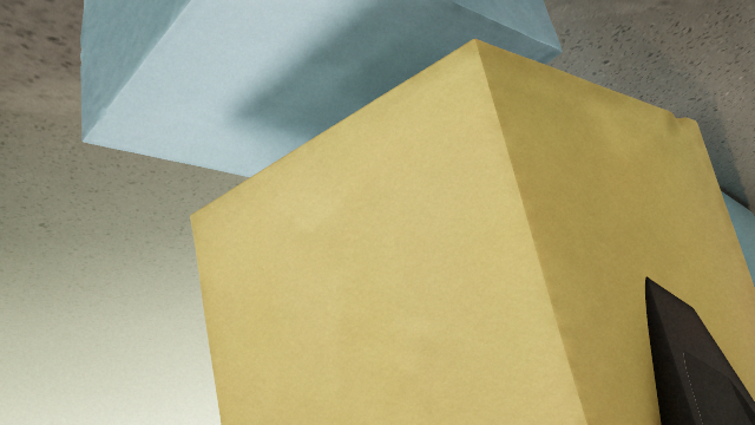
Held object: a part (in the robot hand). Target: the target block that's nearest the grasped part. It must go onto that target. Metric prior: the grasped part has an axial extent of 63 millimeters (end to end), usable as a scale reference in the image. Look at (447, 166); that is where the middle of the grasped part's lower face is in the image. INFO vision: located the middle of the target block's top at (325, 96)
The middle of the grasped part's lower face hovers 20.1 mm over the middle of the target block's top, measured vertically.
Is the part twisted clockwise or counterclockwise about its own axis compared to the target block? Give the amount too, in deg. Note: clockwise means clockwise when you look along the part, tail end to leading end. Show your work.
Across its leading end, its midline runs from (330, 226) to (607, 84)
Matched to the target block, that would run from (334, 226) to (603, 83)
So it's rolled about 2° clockwise
So: Clockwise, 2°
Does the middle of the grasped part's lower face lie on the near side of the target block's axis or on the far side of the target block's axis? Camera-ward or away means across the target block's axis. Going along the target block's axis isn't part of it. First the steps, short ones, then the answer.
Leading end at (447, 166), target block at (325, 96)
Gap along the axis ≈ 20.1 mm
Pushed straight on, it lands at (421, 67)
Its miss has a component of 5.8 px to the near side
Scale that way ≈ 3.31 px/mm
Offset = 5.8 / 3.31 = 1.8 mm
So: Near side
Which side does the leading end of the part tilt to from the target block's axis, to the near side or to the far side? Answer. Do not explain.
Near side
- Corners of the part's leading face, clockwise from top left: (189, 214), (473, 31), (697, 120), (435, 235)
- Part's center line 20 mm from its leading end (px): (476, 285)
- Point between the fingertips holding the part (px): (493, 330)
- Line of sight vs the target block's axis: 55°
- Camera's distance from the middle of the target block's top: 13.7 cm
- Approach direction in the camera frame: [-0.19, -0.88, 0.43]
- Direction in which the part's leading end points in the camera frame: [-0.19, -0.94, 0.29]
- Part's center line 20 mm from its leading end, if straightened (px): (478, 279)
